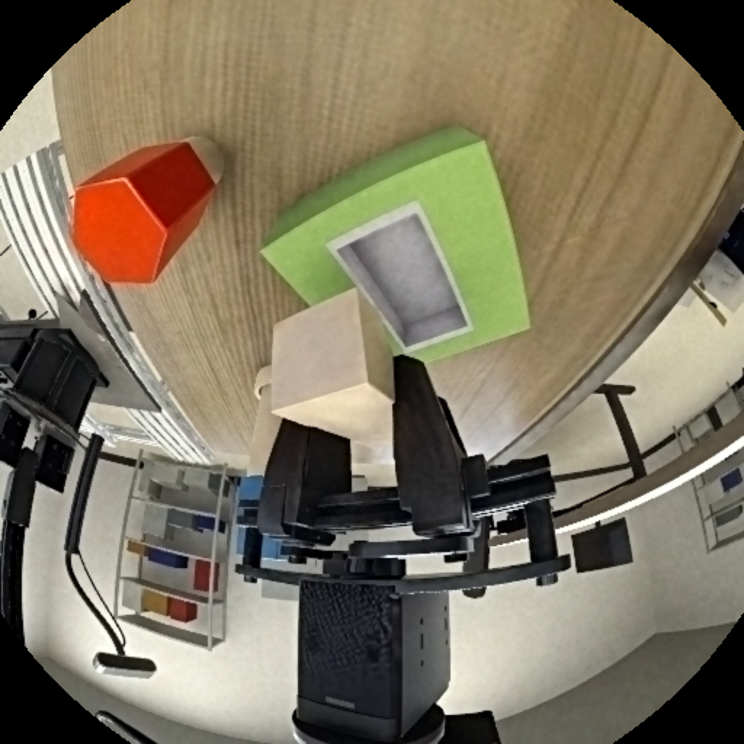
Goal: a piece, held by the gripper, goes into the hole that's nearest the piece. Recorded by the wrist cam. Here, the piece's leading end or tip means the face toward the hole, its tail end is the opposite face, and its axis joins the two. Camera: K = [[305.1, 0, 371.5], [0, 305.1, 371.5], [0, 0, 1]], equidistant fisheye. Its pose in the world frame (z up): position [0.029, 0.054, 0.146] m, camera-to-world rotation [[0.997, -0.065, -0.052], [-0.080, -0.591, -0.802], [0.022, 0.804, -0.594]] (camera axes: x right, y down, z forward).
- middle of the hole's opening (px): (411, 291)
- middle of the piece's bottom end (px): (362, 350)
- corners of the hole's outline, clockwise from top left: (336, 250), (416, 212), (467, 325), (406, 347)
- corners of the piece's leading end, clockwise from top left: (272, 323), (356, 285), (426, 370), (366, 388)
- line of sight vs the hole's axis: 39 deg
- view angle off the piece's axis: 60 deg
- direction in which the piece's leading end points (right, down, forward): [-0.11, -0.89, 0.44]
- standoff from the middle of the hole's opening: 35.2 mm
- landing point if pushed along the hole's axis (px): (362, 290)
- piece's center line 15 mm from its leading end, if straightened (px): (362, 385)
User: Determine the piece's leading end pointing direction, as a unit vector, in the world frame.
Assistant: [-0.07, 0.18, -0.98]
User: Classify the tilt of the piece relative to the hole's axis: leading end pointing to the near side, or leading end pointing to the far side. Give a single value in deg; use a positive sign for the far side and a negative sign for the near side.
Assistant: -10
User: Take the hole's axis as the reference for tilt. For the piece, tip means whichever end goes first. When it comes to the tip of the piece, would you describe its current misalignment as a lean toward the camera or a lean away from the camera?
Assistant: Toward
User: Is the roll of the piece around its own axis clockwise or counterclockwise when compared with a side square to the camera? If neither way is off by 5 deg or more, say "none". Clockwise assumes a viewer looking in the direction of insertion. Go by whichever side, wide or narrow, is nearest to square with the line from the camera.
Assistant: counterclockwise
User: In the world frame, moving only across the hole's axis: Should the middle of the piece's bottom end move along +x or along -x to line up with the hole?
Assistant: +x
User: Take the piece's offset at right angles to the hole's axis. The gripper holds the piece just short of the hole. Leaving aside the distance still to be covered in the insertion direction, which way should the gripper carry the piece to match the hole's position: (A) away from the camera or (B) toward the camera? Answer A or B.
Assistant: A
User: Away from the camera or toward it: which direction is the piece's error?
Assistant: Toward the camera.
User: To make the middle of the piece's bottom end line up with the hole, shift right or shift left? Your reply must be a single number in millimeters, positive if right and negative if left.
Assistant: 21.4
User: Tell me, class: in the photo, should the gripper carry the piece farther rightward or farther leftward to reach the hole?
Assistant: It should carry it farther rightward.
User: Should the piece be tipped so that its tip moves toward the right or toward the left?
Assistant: Its tip should move toward the right.
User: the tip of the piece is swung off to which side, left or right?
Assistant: left
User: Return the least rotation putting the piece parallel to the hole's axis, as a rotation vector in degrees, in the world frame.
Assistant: [-10, -4, 0]
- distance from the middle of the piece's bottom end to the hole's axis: 21.6 mm
